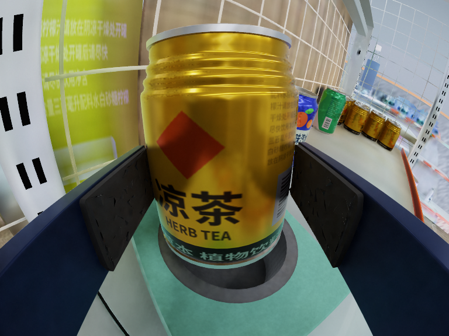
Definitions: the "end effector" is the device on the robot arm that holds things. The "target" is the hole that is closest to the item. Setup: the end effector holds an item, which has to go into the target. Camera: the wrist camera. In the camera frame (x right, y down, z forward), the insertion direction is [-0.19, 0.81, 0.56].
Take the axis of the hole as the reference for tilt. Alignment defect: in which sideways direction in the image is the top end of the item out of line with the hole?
Left
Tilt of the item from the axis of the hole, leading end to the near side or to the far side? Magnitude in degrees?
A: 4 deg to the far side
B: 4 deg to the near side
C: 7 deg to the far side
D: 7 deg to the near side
D
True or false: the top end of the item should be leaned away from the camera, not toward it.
False
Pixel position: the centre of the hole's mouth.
(231, 234)
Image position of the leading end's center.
(222, 222)
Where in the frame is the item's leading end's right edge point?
(281, 229)
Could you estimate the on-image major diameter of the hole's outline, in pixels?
117 px
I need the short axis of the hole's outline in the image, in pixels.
91 px
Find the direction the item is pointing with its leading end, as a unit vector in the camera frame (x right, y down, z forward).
[0.01, 0.91, 0.41]
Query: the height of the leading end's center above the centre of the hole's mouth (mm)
10 mm
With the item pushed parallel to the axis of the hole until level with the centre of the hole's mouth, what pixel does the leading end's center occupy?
(219, 233)
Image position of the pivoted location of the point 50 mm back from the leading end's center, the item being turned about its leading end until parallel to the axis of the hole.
(245, 143)
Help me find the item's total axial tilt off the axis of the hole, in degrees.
16 deg
